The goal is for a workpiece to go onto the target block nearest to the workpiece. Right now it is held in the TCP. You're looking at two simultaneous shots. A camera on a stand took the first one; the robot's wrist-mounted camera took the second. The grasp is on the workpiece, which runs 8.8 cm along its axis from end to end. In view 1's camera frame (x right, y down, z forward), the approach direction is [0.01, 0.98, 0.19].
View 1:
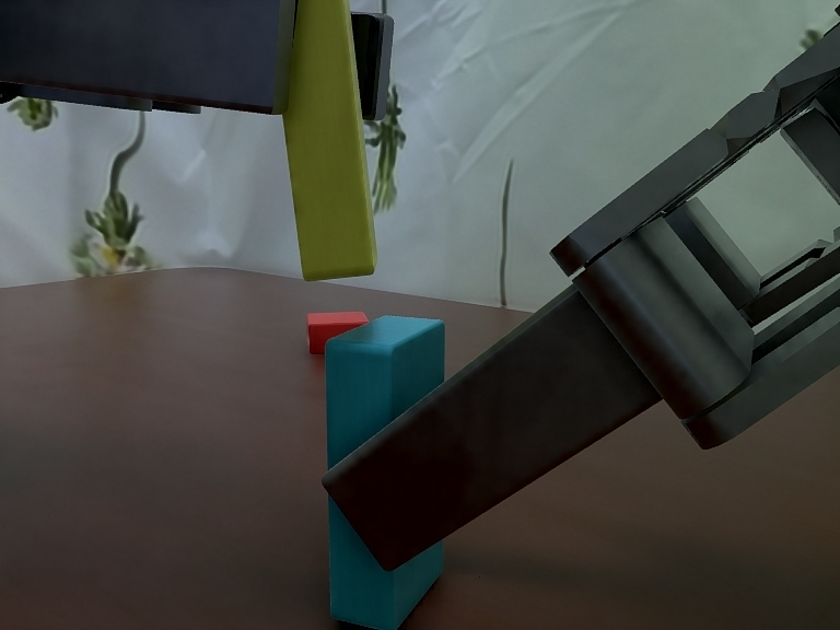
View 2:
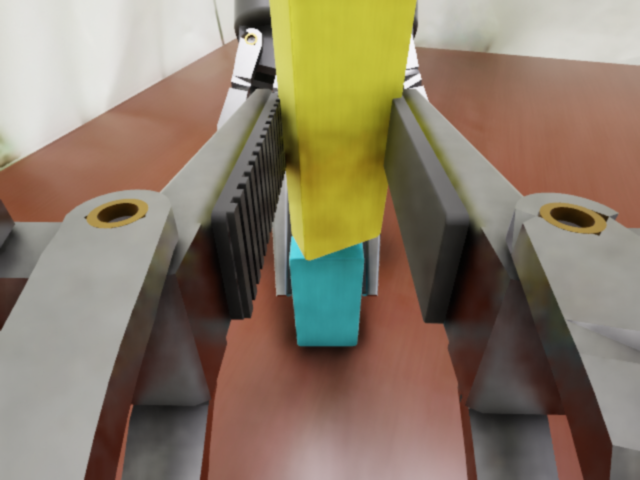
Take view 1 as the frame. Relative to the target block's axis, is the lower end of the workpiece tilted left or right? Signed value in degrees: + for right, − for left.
+5

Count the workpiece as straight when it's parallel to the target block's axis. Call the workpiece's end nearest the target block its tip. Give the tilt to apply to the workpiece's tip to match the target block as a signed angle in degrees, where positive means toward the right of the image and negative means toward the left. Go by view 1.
-5°

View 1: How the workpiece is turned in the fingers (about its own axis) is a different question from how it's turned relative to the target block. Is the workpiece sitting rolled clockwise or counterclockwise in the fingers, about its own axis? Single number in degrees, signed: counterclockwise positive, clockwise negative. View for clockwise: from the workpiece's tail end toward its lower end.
+25

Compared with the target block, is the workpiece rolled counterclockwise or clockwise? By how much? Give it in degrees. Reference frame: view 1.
24 degrees counterclockwise

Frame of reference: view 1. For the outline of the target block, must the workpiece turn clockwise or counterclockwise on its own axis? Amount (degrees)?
24 degrees clockwise

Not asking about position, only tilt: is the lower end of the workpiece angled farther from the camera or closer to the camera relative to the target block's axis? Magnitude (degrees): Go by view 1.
2 degrees closer

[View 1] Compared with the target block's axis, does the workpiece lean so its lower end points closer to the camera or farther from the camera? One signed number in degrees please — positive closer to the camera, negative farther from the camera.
+2
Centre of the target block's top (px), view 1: x=388, y=328
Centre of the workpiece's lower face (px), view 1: x=343, y=271
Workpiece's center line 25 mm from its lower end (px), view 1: x=328, y=144
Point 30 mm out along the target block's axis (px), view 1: x=386, y=178
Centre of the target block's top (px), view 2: x=326, y=245
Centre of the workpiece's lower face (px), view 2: x=336, y=236
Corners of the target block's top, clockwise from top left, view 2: x=291, y=233, x=361, y=232, x=364, y=258, x=288, y=259
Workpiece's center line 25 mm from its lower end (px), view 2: x=337, y=180
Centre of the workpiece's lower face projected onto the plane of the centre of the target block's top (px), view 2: x=335, y=259
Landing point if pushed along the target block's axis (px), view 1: x=345, y=328

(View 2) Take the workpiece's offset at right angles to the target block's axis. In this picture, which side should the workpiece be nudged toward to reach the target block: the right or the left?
It should be nudged toward the left.

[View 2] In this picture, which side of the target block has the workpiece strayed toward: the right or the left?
It has strayed toward the right.
